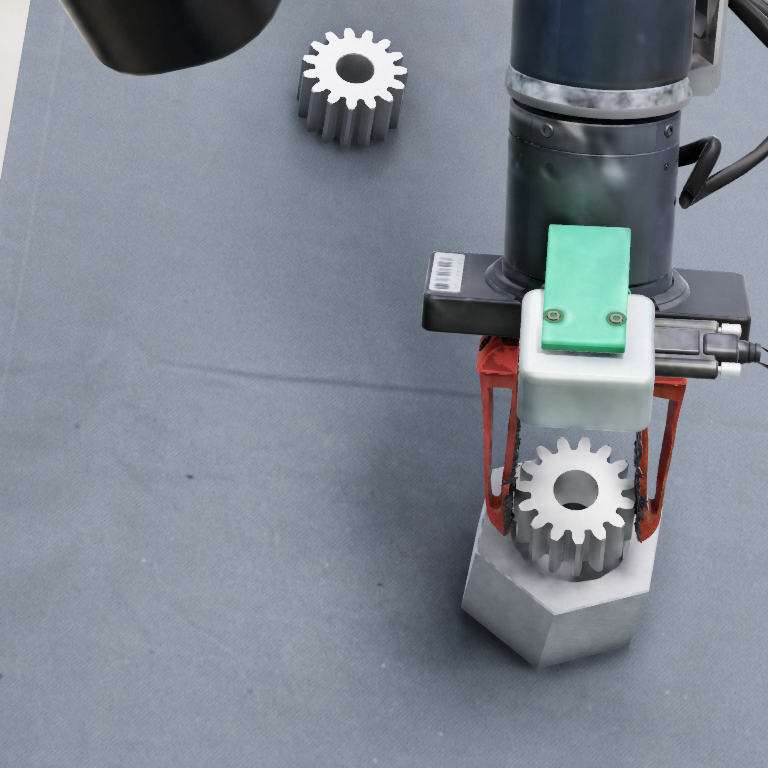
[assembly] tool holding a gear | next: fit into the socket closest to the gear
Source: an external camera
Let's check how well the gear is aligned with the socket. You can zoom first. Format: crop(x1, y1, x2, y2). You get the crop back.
crop(420, 420, 680, 680)
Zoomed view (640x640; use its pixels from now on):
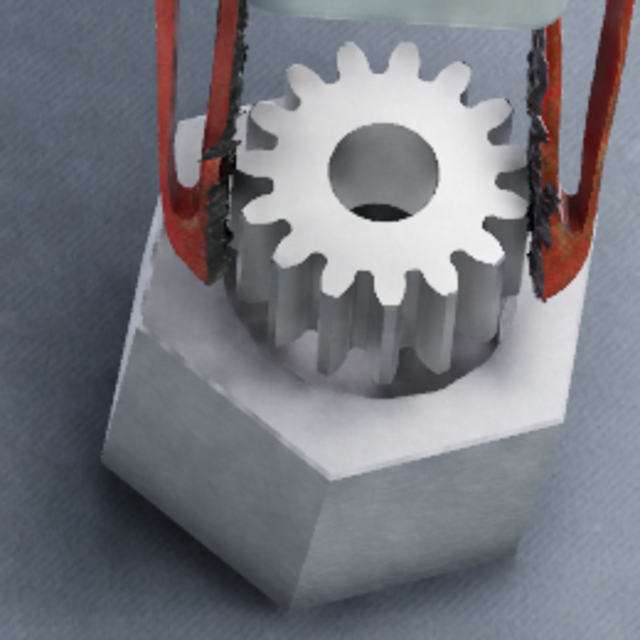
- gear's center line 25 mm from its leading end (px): [383, 173]
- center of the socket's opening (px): [369, 268]
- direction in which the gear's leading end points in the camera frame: [0.02, 0.48, 0.88]
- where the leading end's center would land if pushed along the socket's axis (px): [372, 266]
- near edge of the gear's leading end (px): [338, 380]
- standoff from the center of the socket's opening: 4.0 mm

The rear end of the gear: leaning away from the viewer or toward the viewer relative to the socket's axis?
toward

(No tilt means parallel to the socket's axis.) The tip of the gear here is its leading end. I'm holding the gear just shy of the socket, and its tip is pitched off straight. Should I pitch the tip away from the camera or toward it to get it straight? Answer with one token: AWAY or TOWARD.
TOWARD
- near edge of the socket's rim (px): [331, 391]

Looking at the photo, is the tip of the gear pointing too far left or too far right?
It's pointing too far right.

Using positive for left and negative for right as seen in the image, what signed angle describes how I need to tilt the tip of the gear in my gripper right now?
5°
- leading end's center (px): [377, 251]
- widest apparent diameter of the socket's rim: 303 px
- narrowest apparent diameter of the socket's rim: 251 px
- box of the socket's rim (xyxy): [220, 142, 518, 399]
